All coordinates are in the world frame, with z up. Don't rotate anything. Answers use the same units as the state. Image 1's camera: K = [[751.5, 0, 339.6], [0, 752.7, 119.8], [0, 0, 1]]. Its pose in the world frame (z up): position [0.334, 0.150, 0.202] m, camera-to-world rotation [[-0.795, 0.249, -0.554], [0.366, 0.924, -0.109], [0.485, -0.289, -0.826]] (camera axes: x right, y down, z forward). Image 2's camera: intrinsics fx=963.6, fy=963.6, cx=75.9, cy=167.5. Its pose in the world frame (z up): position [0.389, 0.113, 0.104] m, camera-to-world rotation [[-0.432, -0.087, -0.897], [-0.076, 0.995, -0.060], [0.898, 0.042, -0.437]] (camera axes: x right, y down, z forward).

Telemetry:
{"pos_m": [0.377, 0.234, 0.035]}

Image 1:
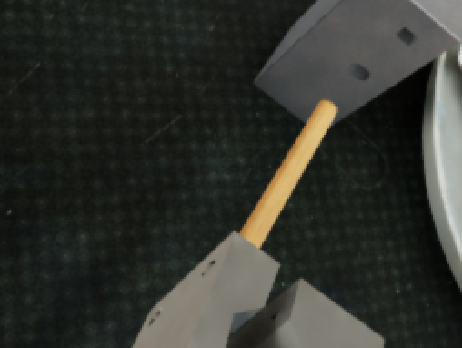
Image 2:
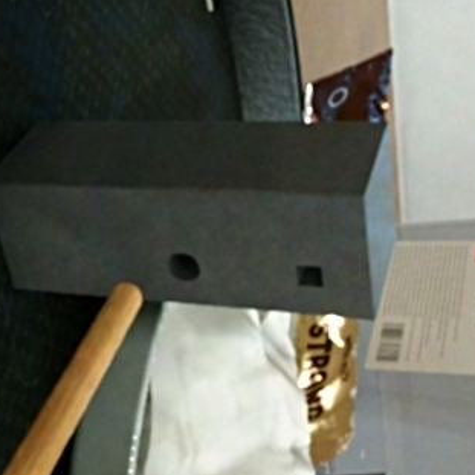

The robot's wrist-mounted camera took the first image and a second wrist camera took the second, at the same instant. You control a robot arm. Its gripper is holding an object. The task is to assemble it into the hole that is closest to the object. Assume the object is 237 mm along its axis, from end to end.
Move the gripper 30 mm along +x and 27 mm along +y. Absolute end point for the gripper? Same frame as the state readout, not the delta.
[0.407, 0.261, 0.035]
